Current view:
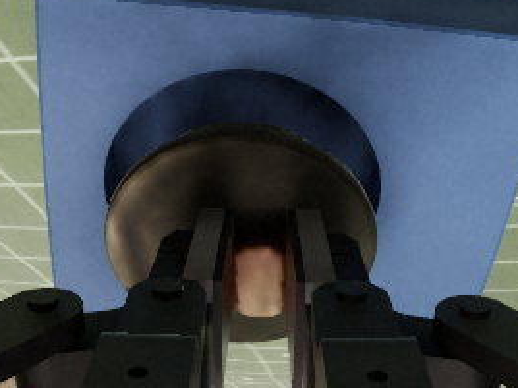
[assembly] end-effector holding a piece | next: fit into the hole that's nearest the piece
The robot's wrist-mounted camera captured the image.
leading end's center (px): [242, 211]
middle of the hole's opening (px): [241, 194]
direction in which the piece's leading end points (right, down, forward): [-0.02, -0.48, 0.88]
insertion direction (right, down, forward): [-0.01, -0.47, 0.88]
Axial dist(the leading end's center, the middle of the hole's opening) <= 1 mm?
yes
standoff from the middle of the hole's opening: 0.3 mm
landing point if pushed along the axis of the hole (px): [242, 211]
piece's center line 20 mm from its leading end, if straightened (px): [239, 269]
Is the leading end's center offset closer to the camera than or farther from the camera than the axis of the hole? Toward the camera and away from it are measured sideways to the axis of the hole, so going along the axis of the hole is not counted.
farther
